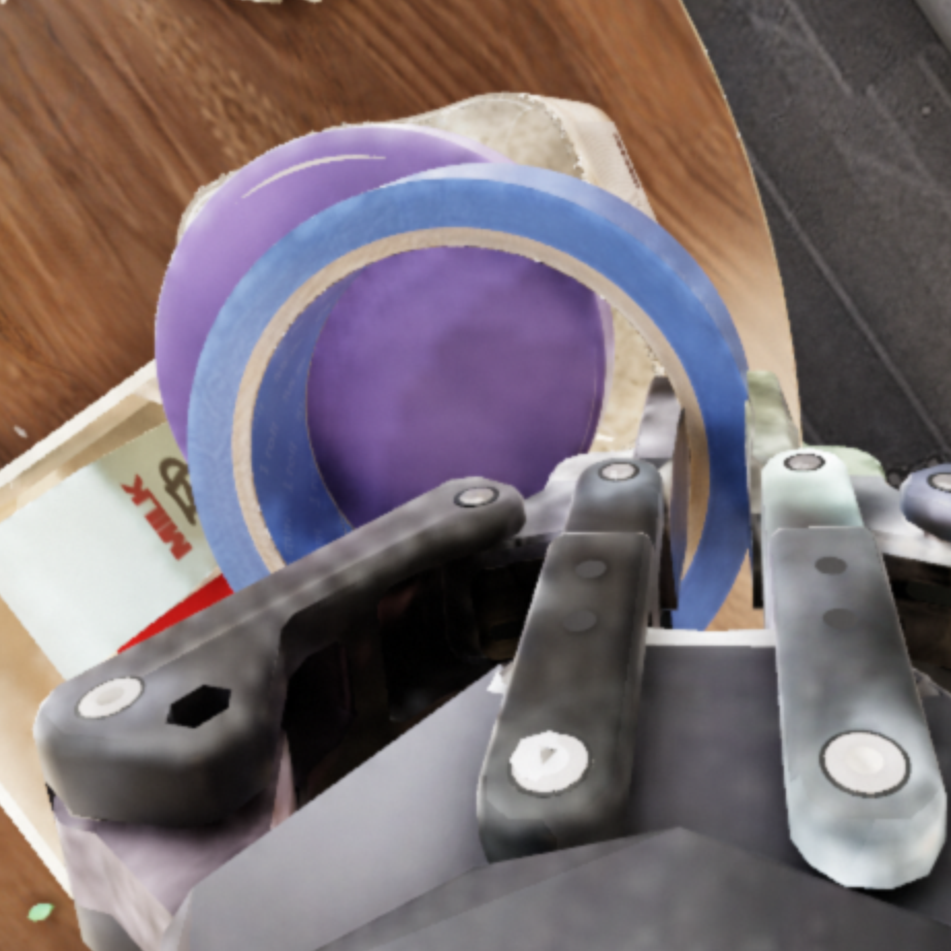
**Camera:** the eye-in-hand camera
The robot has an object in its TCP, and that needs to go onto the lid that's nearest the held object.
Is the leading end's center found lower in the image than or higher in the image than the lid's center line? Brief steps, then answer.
Leading end at (497, 418), lid at (374, 361)
Gap along the axis ≈ 6.9 mm
Pushed straight on, it lands at (504, 408)
Its miss has a component of 44.6 px toward the bottom of the picture
Scale that way ≈ 4.92 px/mm
Offset = 44.6 / 4.92 = 9.1 mm
Final answer: lower
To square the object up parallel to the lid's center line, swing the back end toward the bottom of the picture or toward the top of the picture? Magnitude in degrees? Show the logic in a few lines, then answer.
Leading end at (497, 418)
20 mm back along its center line: (471, 459)
If it were straight, that would be at (473, 452)
The difference has a component of 7.1 px toward the bottom of the picture
At about 5.65 px/mm, that's 7.1 / 5.65 = 1.3 mm
Its back end leans asin(1.3 / 20) = 4° that way, so its leading end points toward the top of the picture
Final answer: 4° up
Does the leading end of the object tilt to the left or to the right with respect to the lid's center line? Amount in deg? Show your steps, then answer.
Leading end at (497, 418)
20 mm back along its center line: (471, 459)
If it were straight, that would be at (473, 452)
The difference has a component of 2.2 px to the left
At about 5.73 px/mm, that's 2.2 / 5.73 = 0.4 mm
Its back end leans asin(0.4 / 20) = 1° that way, so its leading end points to the right
Final answer: 1° right
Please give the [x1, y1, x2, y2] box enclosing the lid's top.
[151, 127, 603, 584]
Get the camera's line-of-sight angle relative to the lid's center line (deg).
23
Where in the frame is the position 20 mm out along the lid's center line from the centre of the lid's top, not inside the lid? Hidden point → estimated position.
(337, 387)
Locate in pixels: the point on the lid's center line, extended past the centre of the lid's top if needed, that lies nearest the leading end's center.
(362, 369)
